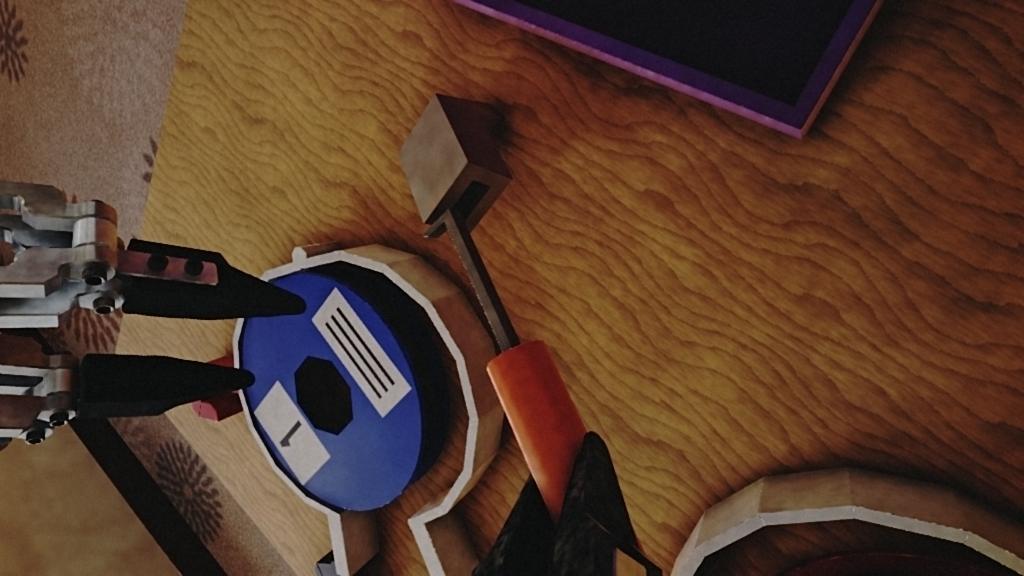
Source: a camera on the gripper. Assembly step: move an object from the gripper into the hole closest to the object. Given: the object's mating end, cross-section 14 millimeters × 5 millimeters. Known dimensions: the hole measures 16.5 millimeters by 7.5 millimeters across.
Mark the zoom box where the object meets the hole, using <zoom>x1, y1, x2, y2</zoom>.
<zoom>290, 140, 540, 390</zoom>
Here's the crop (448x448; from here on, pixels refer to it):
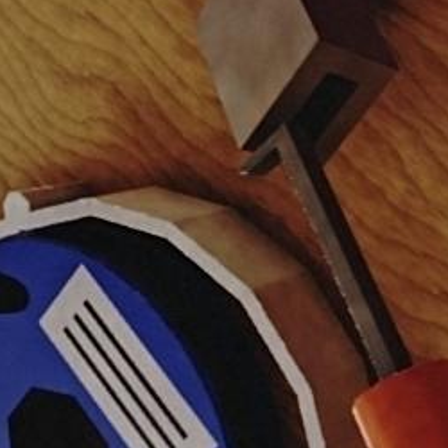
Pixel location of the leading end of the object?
[269, 146]
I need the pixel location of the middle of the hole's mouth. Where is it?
[319, 110]
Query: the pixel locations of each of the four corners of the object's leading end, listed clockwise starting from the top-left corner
[234, 167], [284, 121], [303, 125], [254, 170]
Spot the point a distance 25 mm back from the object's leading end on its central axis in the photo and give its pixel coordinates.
[322, 266]
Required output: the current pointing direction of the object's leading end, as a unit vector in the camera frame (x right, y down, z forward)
[-0.41, -0.85, 0.33]
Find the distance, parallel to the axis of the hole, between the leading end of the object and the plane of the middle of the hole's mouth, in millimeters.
5.5 mm
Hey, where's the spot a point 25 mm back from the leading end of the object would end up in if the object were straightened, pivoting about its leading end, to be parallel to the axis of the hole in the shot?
[310, 250]
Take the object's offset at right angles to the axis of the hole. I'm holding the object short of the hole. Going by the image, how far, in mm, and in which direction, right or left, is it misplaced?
11.0 mm, left
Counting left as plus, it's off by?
11.0 mm
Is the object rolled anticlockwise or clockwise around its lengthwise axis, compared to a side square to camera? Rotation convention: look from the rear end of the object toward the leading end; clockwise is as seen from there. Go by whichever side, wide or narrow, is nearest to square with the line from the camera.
Anticlockwise
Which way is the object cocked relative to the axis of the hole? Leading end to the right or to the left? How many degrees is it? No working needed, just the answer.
Left, 2°
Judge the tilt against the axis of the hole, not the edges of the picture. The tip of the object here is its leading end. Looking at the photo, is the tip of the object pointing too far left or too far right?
It's pointing too far left.
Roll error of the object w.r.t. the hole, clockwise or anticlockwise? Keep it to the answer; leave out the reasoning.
Clockwise
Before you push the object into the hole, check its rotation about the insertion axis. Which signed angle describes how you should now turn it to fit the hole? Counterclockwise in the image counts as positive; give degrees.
+6°
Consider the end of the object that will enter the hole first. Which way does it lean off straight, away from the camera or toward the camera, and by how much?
Toward the camera, 15°
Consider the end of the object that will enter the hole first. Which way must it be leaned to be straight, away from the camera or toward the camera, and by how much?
Away from the camera, 15°
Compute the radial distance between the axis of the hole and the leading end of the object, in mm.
11.2 mm
